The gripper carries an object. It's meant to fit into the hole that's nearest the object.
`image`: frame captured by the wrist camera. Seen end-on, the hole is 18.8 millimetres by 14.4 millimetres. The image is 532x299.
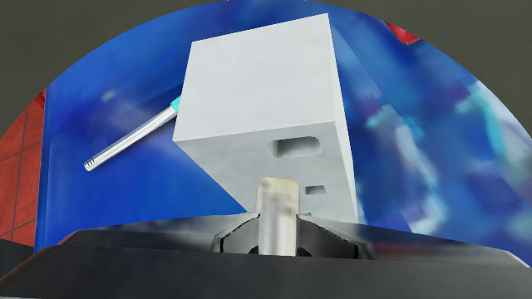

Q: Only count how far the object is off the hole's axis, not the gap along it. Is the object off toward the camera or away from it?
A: away
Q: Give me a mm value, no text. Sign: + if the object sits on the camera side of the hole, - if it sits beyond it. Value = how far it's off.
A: -2
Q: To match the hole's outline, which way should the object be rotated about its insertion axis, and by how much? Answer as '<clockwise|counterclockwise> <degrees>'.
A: counterclockwise 26
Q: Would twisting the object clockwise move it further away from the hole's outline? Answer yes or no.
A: Yes
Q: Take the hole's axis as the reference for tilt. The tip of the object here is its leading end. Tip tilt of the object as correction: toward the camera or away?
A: As correction, the tip should be tilted 4° away from the camera.
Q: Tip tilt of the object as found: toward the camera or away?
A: As found, the tip is tilted 4° toward the camera.
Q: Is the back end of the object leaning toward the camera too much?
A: No
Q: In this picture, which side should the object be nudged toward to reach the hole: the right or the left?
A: It should be nudged toward the right.
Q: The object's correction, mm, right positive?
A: 6 mm
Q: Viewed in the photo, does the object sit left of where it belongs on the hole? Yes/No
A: Yes
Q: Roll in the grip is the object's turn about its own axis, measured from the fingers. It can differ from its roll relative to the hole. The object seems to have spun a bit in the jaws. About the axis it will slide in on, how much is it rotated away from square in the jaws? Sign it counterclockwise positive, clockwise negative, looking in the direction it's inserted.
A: -9°
